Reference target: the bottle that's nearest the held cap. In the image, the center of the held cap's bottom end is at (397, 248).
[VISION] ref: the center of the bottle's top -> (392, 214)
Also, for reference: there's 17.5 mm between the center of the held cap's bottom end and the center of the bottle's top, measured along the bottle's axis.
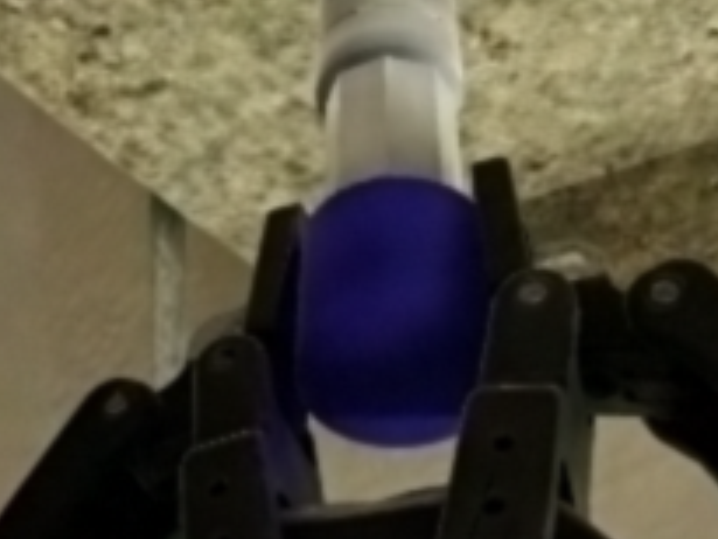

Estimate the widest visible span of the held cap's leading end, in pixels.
190
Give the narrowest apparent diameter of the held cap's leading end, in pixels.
133
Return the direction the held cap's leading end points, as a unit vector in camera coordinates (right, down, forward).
[-0.02, -0.68, 0.73]
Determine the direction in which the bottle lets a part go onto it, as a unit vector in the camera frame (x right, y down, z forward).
[-0.03, -0.83, 0.56]
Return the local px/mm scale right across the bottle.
4.6
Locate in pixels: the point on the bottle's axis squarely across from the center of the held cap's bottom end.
(395, 286)
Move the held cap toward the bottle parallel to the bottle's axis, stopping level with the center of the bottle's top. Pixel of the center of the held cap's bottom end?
(394, 173)
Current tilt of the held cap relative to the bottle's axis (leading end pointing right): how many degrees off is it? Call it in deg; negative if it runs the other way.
0
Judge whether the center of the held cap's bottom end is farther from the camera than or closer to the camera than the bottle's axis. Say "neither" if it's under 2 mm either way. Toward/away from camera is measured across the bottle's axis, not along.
Closer
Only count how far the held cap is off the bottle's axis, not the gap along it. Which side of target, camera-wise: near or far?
Near.
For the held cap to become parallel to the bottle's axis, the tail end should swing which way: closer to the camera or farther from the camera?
Farther
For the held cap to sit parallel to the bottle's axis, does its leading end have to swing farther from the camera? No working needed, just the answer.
No
